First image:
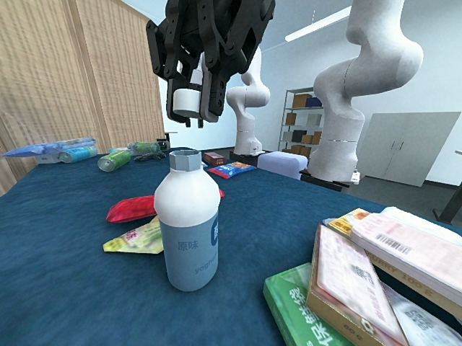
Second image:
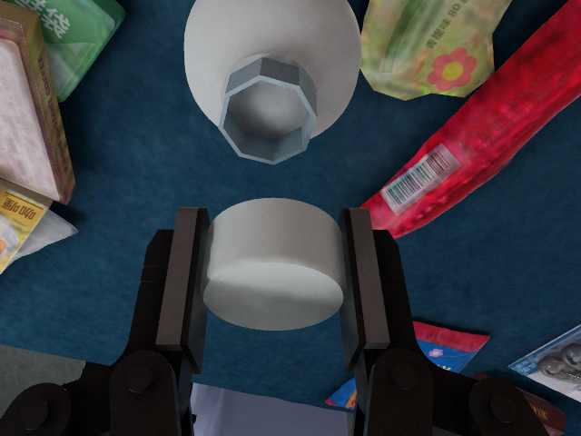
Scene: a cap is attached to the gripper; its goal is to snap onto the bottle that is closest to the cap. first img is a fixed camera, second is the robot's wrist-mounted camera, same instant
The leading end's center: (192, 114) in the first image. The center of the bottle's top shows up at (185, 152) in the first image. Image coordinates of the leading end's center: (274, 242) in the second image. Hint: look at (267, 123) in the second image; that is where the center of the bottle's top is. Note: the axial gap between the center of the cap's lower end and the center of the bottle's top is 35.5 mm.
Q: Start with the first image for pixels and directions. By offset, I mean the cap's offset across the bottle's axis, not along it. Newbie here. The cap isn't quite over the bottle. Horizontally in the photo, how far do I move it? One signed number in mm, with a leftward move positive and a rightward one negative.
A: +9 mm
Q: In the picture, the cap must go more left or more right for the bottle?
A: More left
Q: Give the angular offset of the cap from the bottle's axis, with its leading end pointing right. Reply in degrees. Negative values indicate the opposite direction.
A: -7
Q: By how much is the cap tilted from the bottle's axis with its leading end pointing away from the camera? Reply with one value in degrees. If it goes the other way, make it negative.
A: -8
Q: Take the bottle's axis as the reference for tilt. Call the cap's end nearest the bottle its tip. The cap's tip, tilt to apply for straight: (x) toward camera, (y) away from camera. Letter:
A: y
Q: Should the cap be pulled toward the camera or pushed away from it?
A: pulled
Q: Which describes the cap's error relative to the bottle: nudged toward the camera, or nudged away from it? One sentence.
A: It's nudged away from the camera.
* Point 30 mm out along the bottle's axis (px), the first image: (183, 120)
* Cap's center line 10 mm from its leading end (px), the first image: (192, 104)
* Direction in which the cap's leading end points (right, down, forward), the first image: [-0.10, 0.98, 0.17]
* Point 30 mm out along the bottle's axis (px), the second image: (261, 180)
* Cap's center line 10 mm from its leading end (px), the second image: (274, 274)
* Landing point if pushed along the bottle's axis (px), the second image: (278, 167)
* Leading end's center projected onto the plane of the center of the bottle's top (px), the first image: (194, 149)
